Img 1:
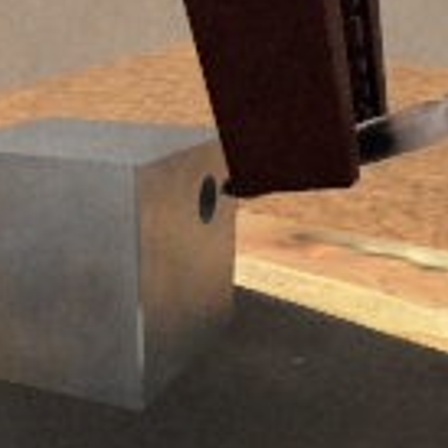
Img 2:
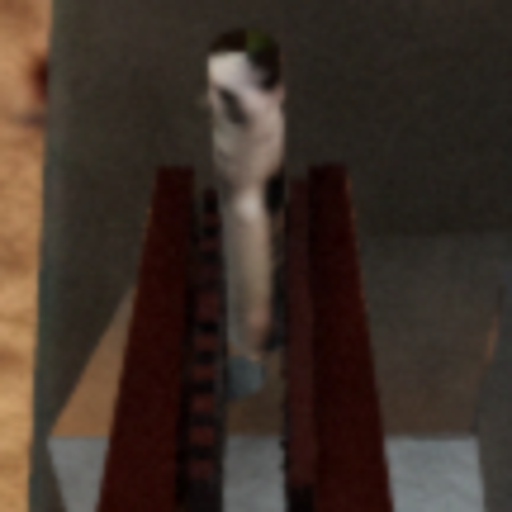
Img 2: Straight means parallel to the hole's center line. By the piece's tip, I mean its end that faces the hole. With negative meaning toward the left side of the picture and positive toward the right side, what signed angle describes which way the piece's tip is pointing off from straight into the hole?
-4.4°
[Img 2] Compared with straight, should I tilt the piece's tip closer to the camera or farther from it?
Closer to the camera.
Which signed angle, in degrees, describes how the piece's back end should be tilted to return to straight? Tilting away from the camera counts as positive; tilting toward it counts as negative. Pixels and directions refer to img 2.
+25.0°
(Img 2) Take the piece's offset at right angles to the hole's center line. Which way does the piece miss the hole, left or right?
right
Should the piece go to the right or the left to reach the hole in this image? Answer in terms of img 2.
The left
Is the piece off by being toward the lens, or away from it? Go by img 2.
Toward the lens, 5 mm.
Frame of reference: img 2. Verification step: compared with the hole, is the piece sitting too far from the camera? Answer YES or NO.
NO
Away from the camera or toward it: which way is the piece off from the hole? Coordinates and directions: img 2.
toward
